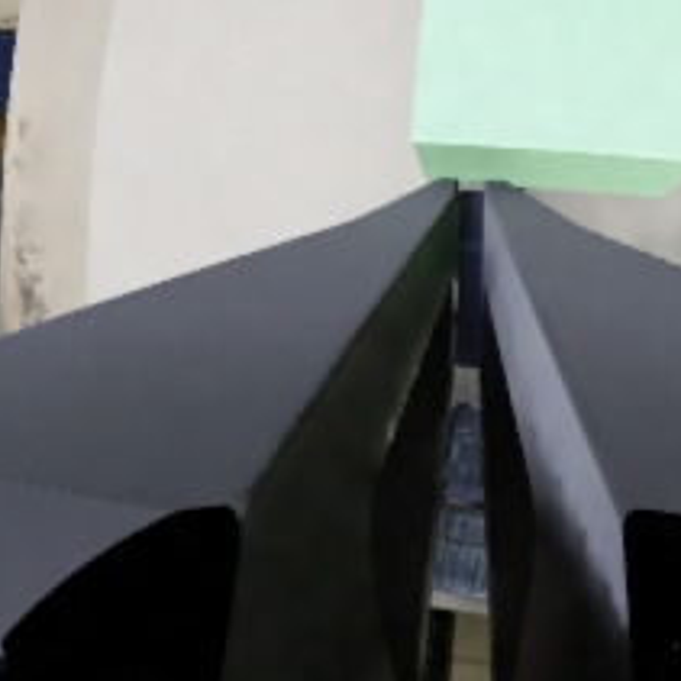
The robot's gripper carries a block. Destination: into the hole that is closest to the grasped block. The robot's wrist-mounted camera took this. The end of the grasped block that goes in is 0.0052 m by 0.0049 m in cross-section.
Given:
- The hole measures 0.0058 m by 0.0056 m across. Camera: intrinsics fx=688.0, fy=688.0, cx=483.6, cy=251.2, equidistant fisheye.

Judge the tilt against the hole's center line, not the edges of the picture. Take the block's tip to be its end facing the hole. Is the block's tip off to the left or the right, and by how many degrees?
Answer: The left, 6.0°
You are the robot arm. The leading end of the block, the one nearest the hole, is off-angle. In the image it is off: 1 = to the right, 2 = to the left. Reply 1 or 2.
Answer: 2
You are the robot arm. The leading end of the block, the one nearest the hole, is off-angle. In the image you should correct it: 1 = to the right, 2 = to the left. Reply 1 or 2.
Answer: 1
